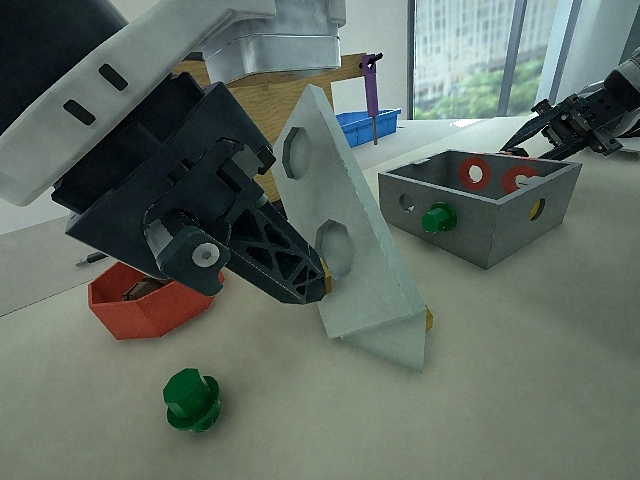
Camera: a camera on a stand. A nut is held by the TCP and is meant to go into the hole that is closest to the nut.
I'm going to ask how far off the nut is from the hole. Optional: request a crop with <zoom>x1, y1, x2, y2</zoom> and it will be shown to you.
<zoom>230, 160, 430, 360</zoom>
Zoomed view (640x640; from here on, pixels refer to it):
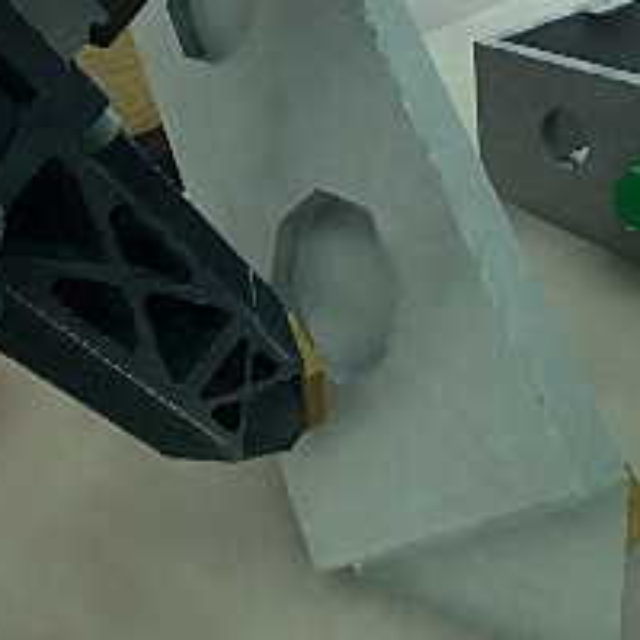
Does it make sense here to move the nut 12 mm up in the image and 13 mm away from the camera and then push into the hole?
No. That move goes the wrong way. Tilt the nut's tail end 13 degrees up in the image and 5 degrees toward the camera, pivoting on its leading end. Shift the nut 12 mm up in the image and 13 mm toward the camera. Then push it straight in.
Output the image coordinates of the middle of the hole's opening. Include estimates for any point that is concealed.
(327, 286)
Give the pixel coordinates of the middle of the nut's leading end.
(277, 363)
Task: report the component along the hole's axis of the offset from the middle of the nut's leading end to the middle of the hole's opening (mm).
5 mm
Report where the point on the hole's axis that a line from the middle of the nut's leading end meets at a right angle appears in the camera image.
(307, 289)
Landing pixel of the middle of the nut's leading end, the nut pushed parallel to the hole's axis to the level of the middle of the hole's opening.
(297, 359)
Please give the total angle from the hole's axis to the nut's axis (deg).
14 degrees
